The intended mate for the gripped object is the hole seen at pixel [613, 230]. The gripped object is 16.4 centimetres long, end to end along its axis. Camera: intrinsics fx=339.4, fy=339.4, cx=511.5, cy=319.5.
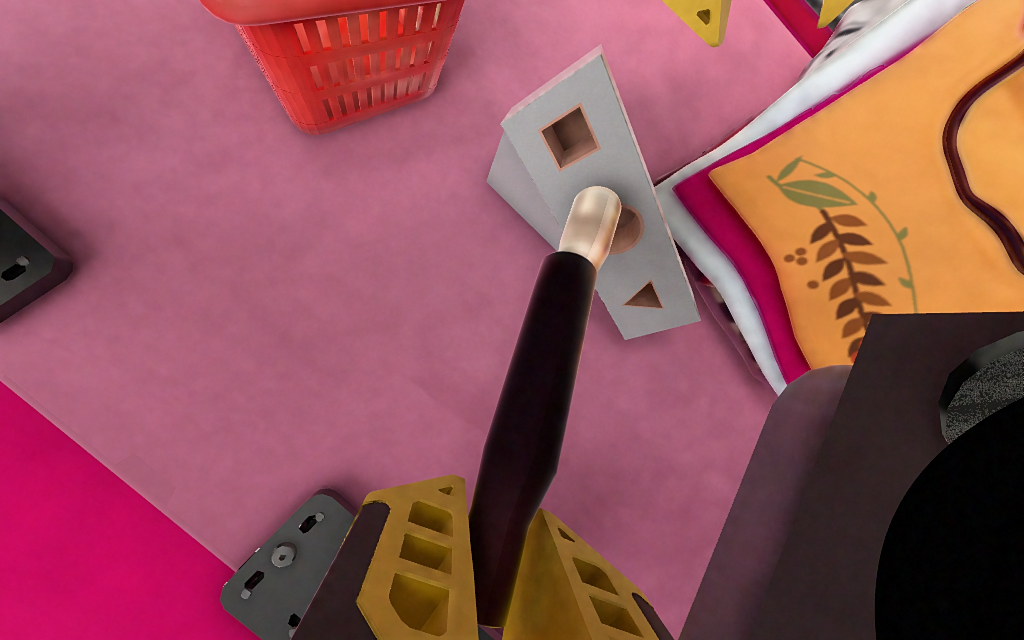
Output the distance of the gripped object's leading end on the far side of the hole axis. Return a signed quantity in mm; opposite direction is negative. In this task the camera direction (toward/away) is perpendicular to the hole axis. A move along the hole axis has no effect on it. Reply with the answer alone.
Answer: -22.2

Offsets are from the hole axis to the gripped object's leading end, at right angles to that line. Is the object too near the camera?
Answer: Yes

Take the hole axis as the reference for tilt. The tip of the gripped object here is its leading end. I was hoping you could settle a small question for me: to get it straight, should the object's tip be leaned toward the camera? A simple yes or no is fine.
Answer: No

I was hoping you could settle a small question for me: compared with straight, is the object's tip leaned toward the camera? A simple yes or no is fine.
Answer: Yes

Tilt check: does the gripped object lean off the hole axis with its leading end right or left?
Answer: Right

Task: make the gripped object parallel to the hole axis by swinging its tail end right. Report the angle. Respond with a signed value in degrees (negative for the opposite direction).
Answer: +9
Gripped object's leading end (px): [597, 205]
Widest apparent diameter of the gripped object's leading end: 47 px
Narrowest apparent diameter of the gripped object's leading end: 39 px
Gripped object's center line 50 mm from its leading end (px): [578, 281]
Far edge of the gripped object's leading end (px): [598, 223]
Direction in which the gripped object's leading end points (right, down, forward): [0.29, -0.81, 0.51]
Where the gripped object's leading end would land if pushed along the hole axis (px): [597, 193]
